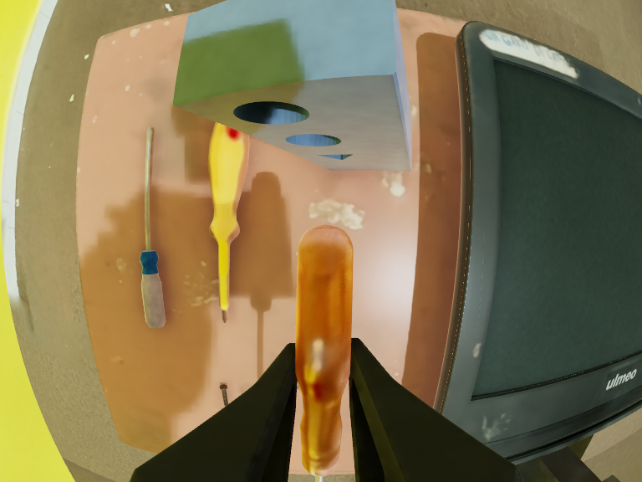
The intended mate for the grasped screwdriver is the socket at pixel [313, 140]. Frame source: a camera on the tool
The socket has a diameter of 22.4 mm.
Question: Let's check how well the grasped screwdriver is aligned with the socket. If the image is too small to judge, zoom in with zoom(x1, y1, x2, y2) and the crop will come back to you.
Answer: zoom(230, 30, 620, 420)
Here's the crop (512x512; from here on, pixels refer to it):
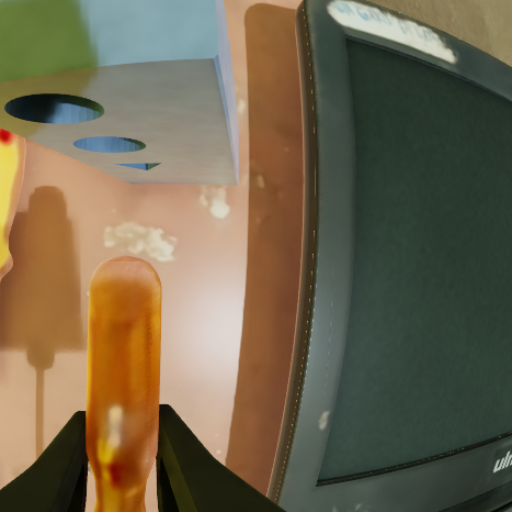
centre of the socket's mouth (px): [109, 145]
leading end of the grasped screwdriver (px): [126, 255]
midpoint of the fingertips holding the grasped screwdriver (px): [122, 424]
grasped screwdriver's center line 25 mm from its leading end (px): [124, 351]
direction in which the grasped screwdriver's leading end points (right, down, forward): [0.02, -1.00, 0.03]
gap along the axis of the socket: 32.9 mm
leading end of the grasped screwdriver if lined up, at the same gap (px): [106, 251]
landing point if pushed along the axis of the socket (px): [129, 130]
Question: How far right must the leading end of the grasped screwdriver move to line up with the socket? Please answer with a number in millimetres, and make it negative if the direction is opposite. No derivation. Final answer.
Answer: -5.6
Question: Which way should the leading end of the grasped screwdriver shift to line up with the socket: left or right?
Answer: left
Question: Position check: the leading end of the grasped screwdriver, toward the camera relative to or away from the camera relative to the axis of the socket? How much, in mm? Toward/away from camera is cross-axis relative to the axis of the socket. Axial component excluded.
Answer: toward, 18.2 mm
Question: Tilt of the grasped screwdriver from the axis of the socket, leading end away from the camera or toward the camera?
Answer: away
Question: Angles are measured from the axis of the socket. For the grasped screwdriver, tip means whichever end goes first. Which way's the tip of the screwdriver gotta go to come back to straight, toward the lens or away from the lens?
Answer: Toward
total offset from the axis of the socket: 19.0 mm
